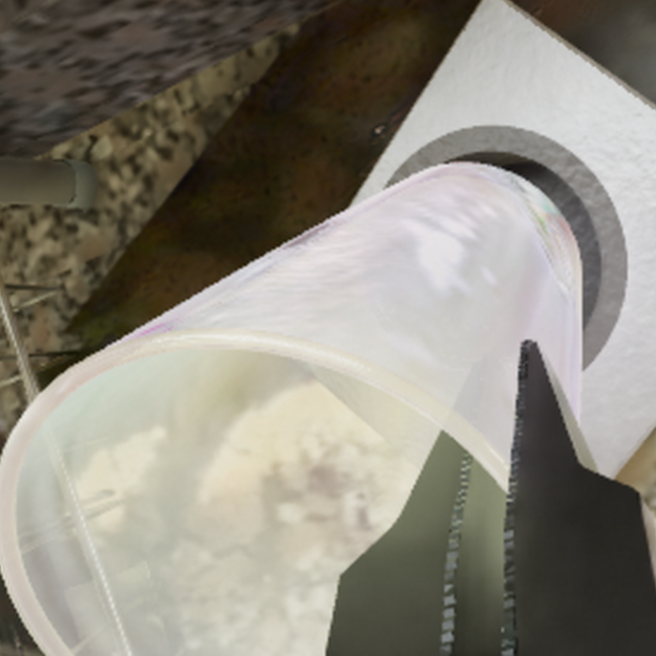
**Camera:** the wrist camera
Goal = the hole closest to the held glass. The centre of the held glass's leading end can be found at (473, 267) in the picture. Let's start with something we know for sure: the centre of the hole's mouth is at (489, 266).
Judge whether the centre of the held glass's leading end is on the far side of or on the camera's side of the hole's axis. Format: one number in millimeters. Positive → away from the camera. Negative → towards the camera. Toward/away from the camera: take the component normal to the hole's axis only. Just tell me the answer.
-0.4

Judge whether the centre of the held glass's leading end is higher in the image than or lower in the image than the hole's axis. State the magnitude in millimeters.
higher, 0.3 mm

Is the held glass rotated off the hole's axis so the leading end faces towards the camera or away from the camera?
away

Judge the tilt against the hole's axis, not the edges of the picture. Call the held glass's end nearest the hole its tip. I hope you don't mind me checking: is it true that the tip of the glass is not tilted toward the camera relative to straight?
Yes

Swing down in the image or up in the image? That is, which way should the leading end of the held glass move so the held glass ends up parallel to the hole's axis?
down

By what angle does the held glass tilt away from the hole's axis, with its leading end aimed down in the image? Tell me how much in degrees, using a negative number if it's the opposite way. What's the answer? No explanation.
-18.3

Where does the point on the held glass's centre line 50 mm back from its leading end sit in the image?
(419, 358)

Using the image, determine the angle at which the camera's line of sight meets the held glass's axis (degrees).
23.9°

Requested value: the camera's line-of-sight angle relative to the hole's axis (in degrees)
20.3°

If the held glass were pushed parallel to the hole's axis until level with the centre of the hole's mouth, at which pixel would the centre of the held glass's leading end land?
(490, 265)

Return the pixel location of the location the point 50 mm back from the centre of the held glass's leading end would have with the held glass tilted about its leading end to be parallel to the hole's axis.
(377, 282)
